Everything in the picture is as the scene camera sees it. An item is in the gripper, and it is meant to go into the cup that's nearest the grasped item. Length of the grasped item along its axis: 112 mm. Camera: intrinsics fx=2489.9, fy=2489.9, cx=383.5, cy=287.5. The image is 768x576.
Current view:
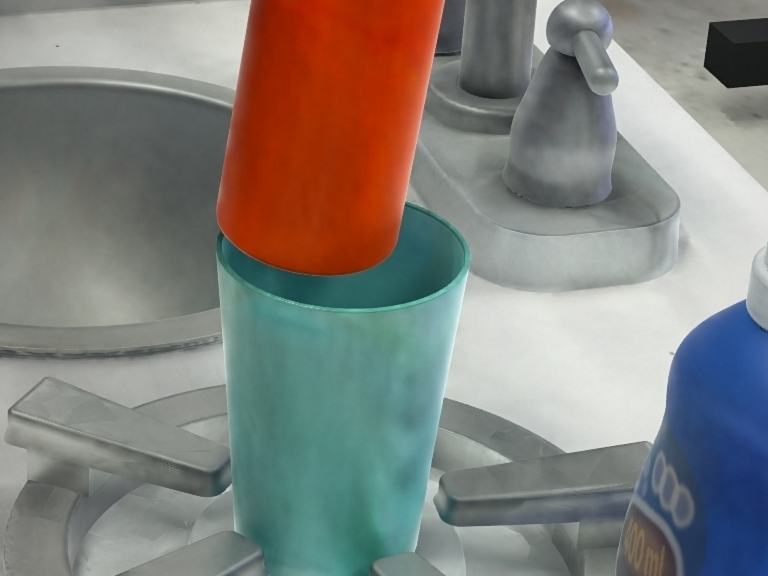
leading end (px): (306, 228)
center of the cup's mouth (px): (343, 248)
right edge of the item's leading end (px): (396, 242)
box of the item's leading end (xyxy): [215, 180, 396, 278]
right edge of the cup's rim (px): (465, 255)
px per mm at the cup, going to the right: 5.3
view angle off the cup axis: 62°
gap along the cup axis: 0.003 m
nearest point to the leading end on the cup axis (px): (344, 235)
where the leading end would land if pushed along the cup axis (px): (305, 241)
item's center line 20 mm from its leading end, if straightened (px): (311, 133)
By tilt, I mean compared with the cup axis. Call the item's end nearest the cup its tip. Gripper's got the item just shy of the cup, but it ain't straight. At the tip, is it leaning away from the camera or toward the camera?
Away
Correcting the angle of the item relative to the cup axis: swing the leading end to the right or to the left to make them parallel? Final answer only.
right
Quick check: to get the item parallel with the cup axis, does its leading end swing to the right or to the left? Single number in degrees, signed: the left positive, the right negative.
-6
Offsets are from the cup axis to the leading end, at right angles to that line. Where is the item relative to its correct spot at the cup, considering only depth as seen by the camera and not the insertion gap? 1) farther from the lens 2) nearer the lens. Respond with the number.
1
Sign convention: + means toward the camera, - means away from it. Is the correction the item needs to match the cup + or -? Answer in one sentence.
The correction is +.
